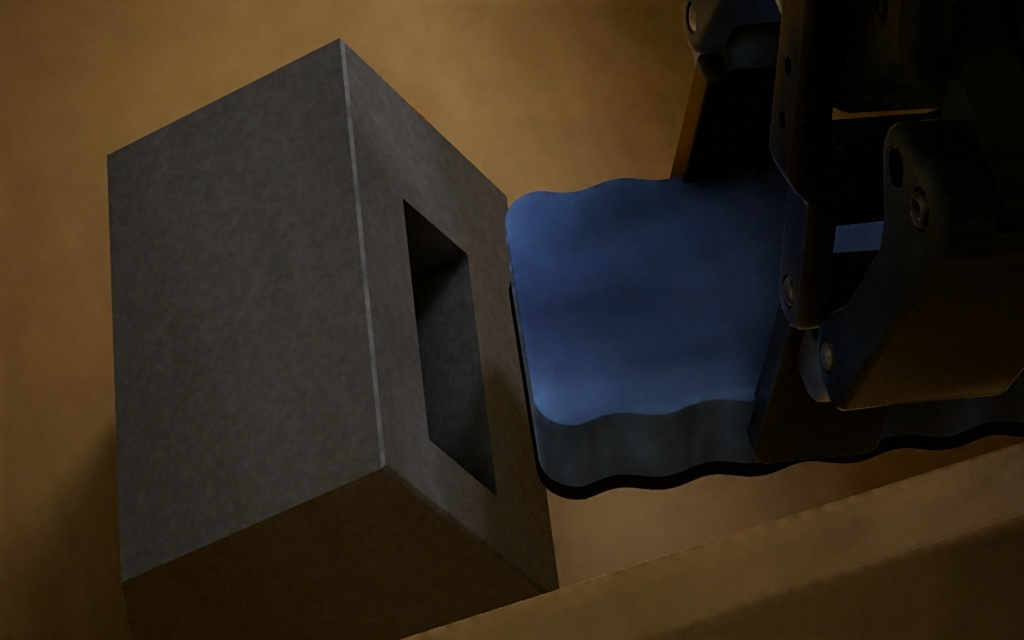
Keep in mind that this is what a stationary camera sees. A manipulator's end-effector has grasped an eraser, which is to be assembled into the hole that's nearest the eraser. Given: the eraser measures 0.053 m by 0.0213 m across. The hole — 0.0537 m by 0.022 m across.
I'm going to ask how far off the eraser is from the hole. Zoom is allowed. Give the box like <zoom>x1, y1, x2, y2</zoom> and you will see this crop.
<zoom>330, 90, 880, 640</zoom>
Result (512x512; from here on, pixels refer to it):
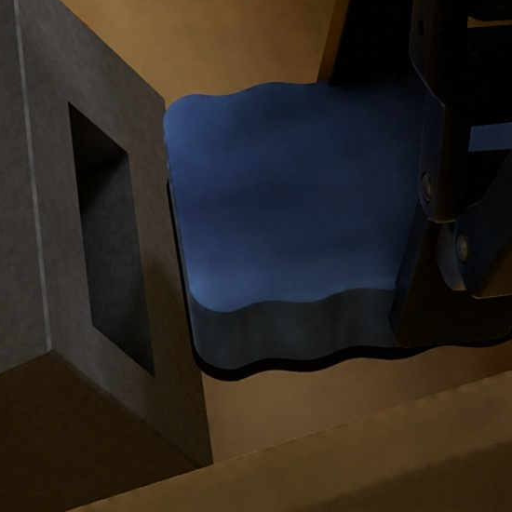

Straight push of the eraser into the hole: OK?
Not yet. Tilt the eraser's rear end 16 degrees toward the top of the picture and 23 degrees nearer to the camera, pivoting on its leading end. Shift the eraser 6 mm toward the top of the picture and 8 mm further from the camera. Then guide it straight in.
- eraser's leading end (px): (175, 240)
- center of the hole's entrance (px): (110, 236)
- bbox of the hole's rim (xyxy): [67, 98, 155, 379]
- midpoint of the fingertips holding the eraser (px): (406, 224)
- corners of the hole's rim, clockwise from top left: (67, 98), (127, 153), (155, 379), (92, 327)
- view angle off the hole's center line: 67 degrees
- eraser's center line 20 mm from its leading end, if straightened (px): (269, 198)
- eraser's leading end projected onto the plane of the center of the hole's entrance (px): (108, 270)
